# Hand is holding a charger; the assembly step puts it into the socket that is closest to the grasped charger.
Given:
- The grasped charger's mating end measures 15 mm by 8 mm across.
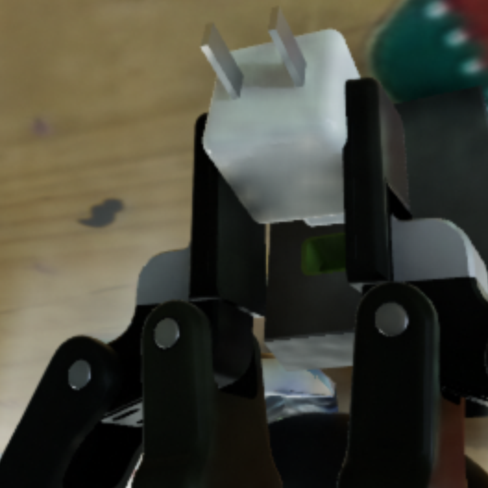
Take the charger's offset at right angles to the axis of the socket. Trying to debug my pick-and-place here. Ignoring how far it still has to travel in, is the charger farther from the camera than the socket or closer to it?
Farther
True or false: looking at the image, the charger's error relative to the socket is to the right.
True
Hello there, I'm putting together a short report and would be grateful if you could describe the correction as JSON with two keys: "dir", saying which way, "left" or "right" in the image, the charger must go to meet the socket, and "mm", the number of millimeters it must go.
{"dir": "left", "mm": 4.2}
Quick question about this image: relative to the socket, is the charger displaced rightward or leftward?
It's displaced rightward.
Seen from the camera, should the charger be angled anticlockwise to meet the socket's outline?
Yes
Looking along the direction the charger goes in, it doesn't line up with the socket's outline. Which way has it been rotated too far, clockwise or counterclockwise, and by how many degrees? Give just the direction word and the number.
clockwise 4
